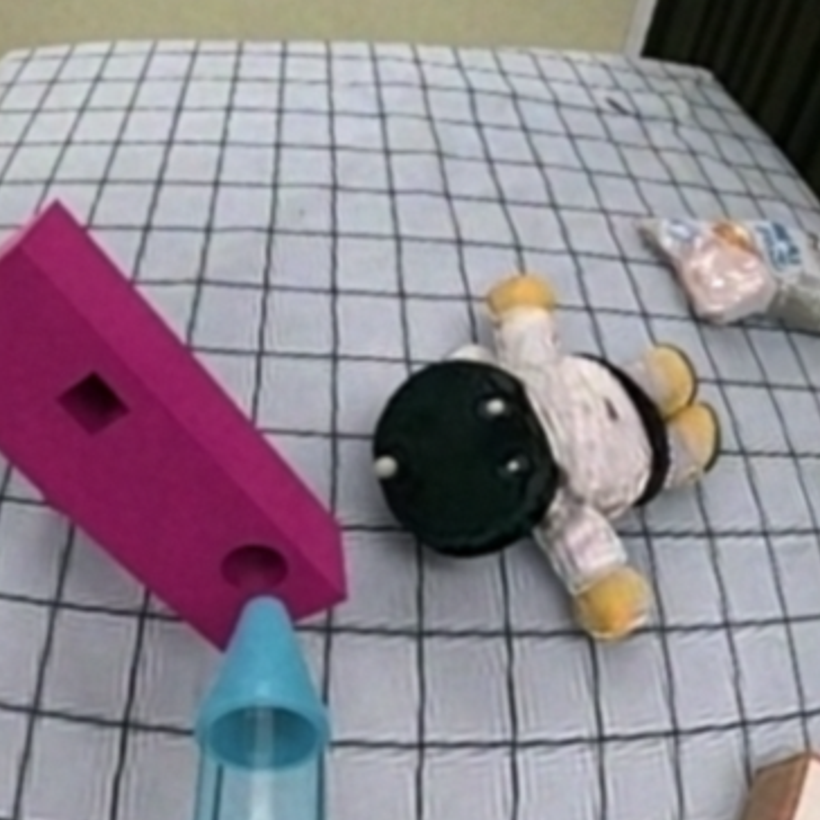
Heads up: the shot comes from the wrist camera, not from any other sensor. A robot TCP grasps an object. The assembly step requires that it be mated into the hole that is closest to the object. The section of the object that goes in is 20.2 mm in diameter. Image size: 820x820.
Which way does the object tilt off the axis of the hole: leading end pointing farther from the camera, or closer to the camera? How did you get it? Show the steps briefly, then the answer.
If it were straight, the object would be seen about 49° from end-on
It's seen about 44° from end-on
Its rear end leans 49 - 44 = 5° closer to the camera, so its leading end points farther from the camera
Final answer: Farther
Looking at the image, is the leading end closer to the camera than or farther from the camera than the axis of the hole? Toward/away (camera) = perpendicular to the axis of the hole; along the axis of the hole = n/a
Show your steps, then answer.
Leading end at (264, 609), hole at (254, 569)
Gap along the axis ≈ 19.4 mm
Pushed straight in, it lands at (265, 561)
Its miss has a component of 7.9 px closer to the camera
Scale that way ≈ 2.26 px/mm
Offset = 7.9 / 2.26 = 3.5 mm
Final answer: Closer
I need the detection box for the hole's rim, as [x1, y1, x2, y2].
[220, 545, 288, 591]
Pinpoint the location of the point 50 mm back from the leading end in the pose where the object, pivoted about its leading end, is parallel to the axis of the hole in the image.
(260, 761)
